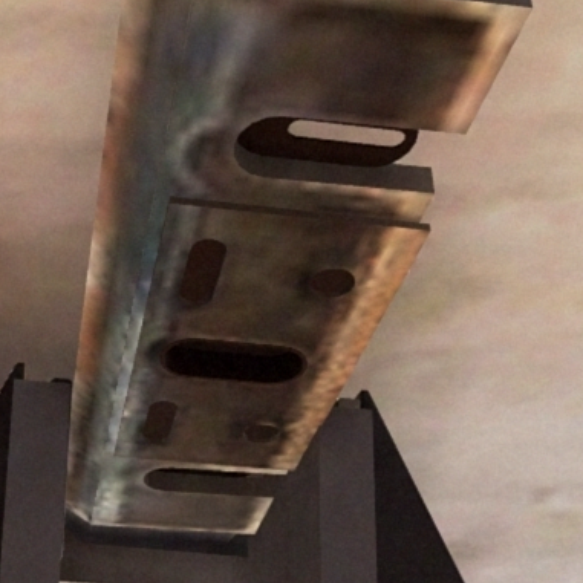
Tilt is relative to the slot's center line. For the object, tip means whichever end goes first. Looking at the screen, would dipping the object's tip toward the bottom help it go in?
No
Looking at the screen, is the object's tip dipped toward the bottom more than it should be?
Yes
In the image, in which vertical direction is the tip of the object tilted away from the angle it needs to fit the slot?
Down
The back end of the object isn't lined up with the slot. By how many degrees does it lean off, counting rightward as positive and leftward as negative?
-6°
